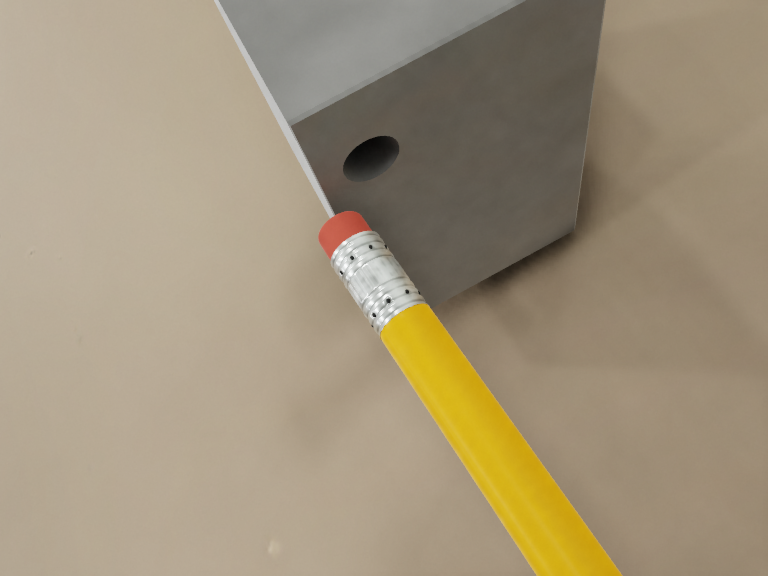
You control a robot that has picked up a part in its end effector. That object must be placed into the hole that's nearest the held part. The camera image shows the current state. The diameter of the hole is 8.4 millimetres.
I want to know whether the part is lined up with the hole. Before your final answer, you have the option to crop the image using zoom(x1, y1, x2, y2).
zoom(80, 10, 470, 400)
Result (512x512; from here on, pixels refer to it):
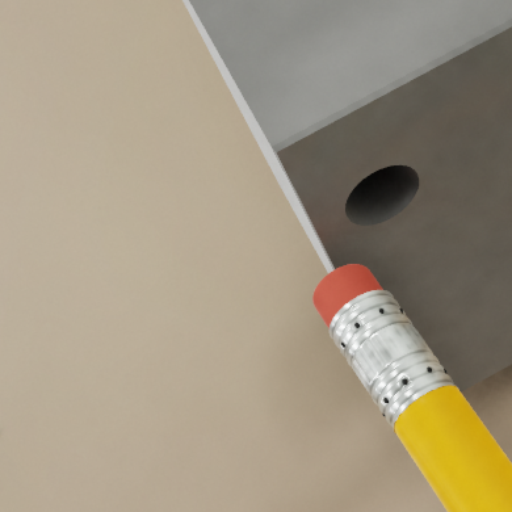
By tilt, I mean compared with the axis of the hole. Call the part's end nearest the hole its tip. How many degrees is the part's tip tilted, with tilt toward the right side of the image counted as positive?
-5°
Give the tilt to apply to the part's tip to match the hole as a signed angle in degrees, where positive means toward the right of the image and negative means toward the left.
+5°
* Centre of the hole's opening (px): (382, 196)
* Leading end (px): (338, 284)
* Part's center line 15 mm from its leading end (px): (416, 397)
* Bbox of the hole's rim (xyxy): [345, 165, 419, 225]
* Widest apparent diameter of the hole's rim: 83 px
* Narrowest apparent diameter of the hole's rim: 48 px
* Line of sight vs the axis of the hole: 55°
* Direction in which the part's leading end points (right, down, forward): [-0.51, -0.74, 0.43]
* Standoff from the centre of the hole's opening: 6.3 mm
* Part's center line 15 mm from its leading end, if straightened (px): (405, 403)
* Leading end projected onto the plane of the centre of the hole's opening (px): (313, 238)
